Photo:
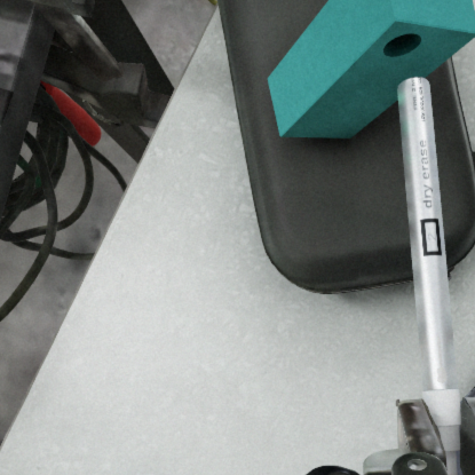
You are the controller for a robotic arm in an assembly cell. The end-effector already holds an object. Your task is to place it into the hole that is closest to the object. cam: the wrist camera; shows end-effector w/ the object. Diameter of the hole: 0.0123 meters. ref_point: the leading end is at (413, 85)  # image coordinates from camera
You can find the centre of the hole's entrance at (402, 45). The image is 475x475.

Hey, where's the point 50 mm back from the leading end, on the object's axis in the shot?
(426, 234)
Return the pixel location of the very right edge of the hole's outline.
(421, 38)
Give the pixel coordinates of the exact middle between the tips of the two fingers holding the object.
(440, 431)
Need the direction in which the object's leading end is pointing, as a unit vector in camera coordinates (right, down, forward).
[-0.06, -0.99, 0.12]
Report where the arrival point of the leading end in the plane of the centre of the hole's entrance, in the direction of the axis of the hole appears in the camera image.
(405, 48)
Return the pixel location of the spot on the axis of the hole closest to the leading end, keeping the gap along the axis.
(410, 82)
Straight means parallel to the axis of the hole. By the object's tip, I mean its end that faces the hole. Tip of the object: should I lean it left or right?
Left.
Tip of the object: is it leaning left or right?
Right.
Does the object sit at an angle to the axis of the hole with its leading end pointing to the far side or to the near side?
far side
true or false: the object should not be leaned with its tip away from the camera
true
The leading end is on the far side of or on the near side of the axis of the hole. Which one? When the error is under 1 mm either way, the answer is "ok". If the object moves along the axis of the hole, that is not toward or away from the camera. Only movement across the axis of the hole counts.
far side
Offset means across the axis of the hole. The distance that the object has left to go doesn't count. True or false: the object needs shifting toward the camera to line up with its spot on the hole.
True
